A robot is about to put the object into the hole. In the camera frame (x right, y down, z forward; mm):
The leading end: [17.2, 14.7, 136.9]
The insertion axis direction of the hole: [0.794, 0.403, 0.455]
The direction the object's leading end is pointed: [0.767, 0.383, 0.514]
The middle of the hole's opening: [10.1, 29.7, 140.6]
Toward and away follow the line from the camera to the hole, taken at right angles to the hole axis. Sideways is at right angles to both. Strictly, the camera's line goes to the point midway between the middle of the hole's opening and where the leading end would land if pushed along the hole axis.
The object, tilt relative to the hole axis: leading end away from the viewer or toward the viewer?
away
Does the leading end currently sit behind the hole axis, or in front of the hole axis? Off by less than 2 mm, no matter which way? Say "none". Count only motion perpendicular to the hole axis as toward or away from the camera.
in front
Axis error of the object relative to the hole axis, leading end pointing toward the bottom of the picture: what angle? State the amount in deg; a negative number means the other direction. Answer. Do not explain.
-1
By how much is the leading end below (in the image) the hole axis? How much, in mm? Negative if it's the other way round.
-16.1
